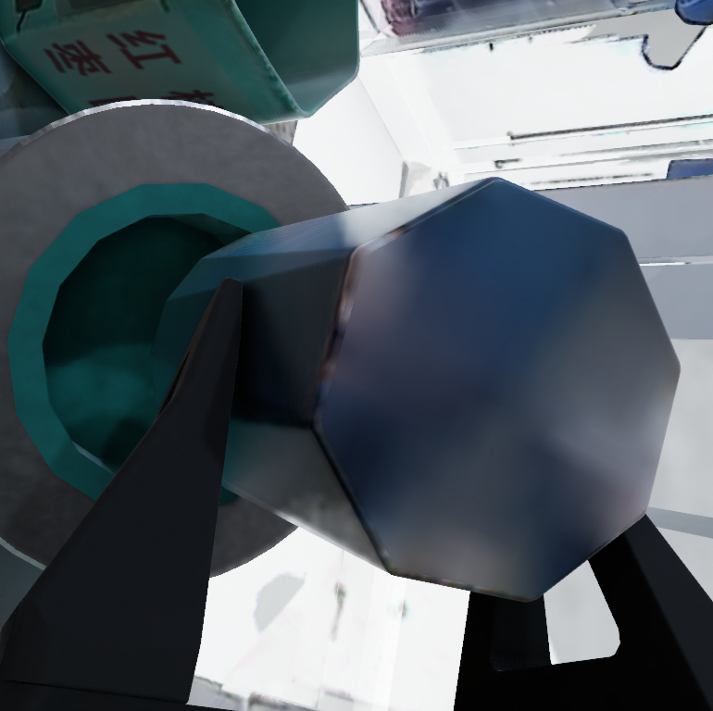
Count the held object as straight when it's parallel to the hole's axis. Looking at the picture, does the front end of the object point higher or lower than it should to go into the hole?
lower
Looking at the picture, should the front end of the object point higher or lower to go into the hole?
higher
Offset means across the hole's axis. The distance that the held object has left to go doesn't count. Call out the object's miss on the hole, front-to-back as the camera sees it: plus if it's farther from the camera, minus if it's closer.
+25.5 mm
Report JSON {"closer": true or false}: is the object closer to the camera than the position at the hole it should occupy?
{"closer": false}
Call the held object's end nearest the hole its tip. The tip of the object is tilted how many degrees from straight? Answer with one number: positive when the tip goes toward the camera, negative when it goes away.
-13.5°
